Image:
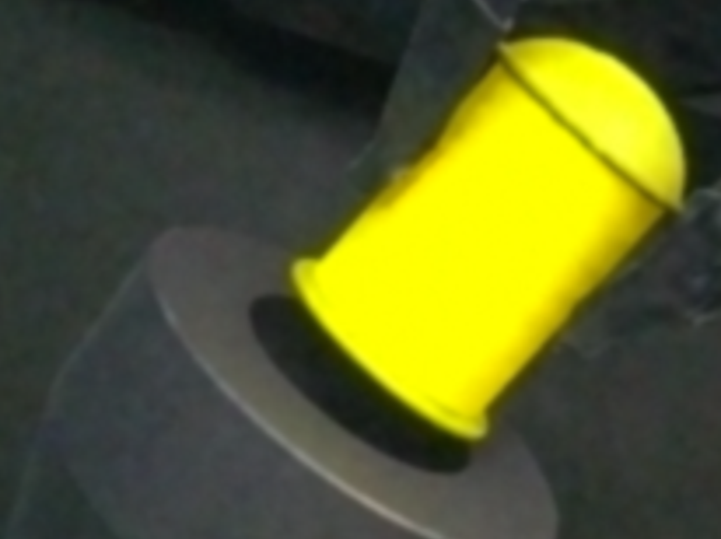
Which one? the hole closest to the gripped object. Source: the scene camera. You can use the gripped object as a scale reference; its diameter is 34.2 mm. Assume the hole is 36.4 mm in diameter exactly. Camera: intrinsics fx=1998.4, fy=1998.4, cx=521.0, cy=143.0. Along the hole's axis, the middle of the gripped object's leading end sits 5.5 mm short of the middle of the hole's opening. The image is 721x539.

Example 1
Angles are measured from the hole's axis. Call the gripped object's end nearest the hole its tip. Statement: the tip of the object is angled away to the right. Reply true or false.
false

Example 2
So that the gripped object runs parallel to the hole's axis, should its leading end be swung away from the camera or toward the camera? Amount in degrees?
away, 6 degrees

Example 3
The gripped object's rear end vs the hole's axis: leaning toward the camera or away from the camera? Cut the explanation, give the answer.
away

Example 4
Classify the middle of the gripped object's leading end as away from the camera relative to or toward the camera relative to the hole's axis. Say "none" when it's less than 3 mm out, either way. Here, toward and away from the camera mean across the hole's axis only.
none

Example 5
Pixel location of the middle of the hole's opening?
[361, 382]

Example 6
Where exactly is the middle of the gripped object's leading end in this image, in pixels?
[385, 352]

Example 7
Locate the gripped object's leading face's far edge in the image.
[401, 331]

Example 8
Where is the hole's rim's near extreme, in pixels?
[332, 420]

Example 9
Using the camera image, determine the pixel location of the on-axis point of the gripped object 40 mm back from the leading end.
[585, 131]

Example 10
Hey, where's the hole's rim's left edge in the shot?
[254, 299]

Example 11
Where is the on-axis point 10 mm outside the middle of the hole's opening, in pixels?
[404, 325]

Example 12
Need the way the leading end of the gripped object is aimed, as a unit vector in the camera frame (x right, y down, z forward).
[-0.67, 0.74, 0.09]

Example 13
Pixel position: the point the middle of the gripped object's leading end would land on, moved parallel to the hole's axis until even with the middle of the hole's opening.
[362, 383]

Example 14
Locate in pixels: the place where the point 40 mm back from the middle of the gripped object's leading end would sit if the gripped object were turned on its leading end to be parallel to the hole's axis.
[564, 119]
